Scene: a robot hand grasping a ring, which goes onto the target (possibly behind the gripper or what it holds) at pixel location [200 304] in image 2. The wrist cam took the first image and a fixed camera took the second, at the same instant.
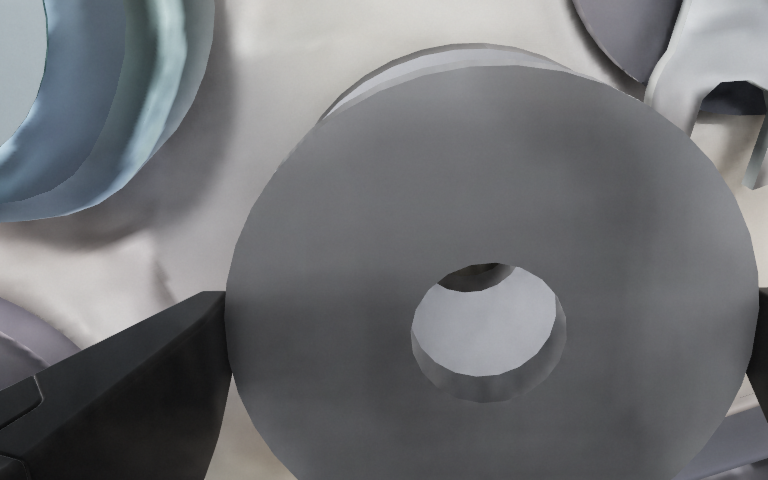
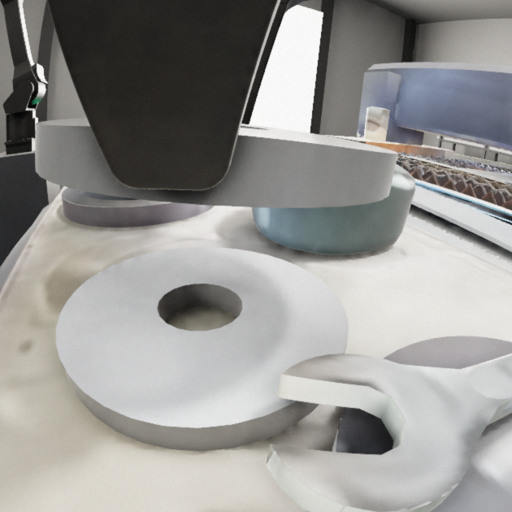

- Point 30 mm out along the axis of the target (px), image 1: [486, 315]
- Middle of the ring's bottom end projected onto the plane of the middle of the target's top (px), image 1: [462, 225]
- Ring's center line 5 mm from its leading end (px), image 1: [486, 327]
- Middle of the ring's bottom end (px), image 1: [482, 312]
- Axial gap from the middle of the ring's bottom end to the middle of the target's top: 36 mm
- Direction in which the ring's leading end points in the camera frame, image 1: [0.02, -0.34, 0.94]
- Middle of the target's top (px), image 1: [469, 242]
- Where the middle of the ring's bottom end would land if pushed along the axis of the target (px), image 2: [214, 302]
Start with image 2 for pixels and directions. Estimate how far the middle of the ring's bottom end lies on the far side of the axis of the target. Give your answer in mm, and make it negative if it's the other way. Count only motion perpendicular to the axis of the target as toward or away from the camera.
1
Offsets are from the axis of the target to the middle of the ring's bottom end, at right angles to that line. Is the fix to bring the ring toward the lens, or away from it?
Toward the lens, 1 mm.
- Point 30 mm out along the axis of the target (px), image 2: [196, 185]
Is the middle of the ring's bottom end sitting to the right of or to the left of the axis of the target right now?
Right
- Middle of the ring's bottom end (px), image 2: [214, 159]
